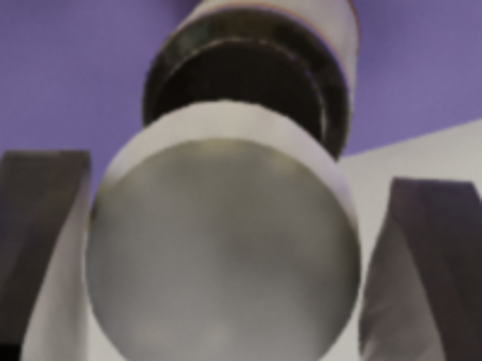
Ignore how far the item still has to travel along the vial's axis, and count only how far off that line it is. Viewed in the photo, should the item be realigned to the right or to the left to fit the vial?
Left
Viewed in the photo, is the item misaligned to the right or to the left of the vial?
Right
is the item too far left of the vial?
no
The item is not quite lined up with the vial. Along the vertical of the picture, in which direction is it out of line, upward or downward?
Downward
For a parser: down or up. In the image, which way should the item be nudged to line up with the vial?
up
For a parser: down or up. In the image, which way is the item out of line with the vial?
down
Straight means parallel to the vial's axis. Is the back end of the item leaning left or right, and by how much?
Right, 5°
